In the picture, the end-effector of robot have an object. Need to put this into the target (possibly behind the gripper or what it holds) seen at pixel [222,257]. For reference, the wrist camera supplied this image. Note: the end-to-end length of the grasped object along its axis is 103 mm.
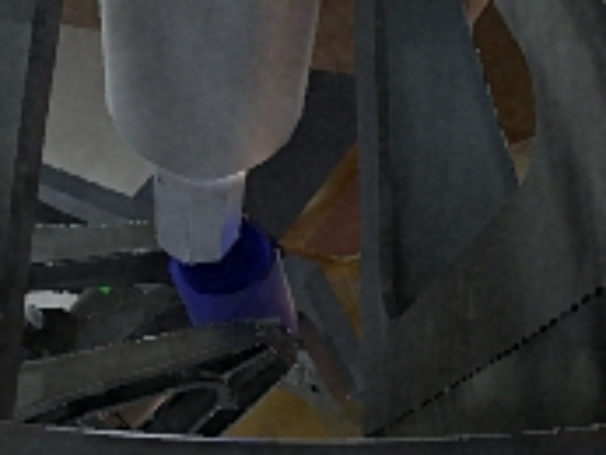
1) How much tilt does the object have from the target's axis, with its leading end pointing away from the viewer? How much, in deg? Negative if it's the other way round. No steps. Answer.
10
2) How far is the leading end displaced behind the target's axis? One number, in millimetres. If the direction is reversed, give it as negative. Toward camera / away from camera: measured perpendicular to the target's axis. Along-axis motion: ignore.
3.0
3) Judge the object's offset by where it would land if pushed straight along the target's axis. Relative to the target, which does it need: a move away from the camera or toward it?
toward
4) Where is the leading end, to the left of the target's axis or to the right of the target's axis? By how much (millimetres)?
left, 2.5 mm
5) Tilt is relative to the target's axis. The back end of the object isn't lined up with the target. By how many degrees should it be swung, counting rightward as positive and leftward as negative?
-12°
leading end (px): (196, 228)
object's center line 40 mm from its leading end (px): (203, 58)
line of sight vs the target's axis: 38°
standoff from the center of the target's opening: 5.8 mm
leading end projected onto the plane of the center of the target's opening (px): (203, 249)
